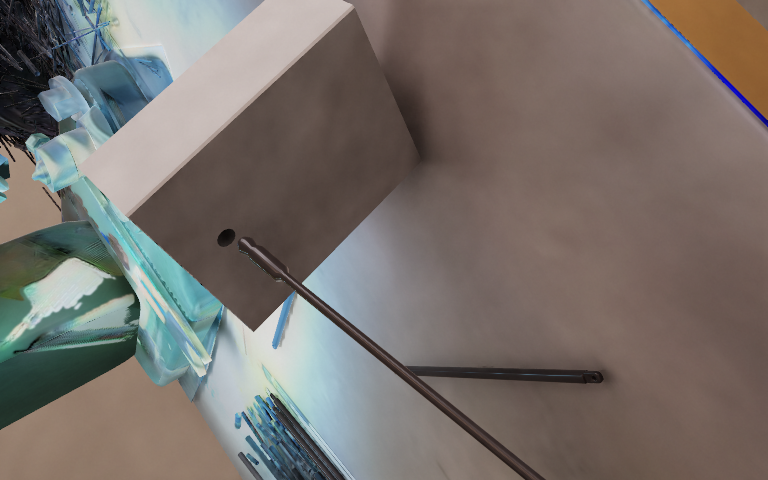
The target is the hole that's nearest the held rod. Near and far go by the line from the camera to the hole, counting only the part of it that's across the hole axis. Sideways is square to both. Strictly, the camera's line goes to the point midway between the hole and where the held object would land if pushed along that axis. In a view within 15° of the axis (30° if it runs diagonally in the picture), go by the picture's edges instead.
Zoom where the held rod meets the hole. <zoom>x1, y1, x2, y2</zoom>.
<zoom>120, 140, 320, 340</zoom>
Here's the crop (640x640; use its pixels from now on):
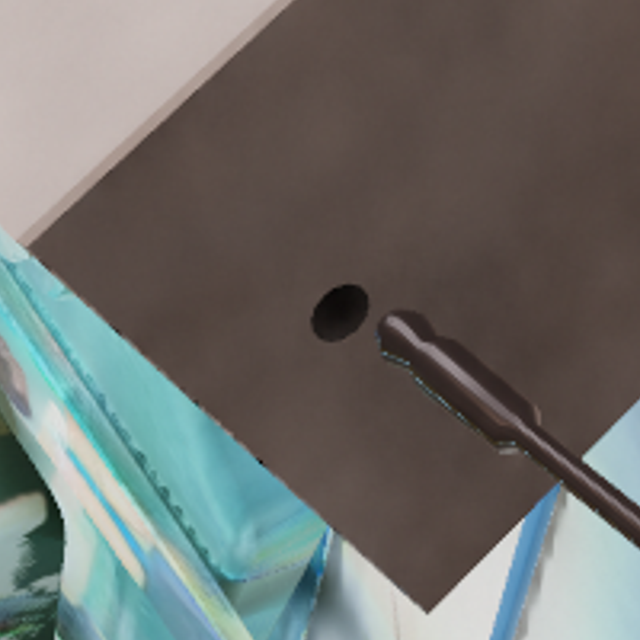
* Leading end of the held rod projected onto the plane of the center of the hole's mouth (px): x=290, y=238
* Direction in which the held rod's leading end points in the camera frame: [-0.69, -0.47, 0.55]

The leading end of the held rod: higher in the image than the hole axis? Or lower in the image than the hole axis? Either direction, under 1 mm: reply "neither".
Higher

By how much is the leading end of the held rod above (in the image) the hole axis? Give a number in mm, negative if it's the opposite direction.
1.6
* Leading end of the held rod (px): x=390, y=325
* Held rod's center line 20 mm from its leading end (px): x=585, y=484
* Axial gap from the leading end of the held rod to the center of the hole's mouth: 12.5 mm
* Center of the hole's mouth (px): x=340, y=313

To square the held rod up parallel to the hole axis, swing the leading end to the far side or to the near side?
Far side

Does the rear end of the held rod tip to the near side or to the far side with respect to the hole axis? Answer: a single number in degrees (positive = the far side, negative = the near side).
2

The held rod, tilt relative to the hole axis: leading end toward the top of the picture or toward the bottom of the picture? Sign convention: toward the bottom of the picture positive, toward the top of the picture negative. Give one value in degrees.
2

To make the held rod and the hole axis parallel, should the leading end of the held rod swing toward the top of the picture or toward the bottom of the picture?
Up

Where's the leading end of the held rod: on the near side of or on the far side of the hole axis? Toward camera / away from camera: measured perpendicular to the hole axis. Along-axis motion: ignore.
Near side

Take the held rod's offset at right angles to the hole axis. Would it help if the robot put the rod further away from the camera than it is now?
Yes
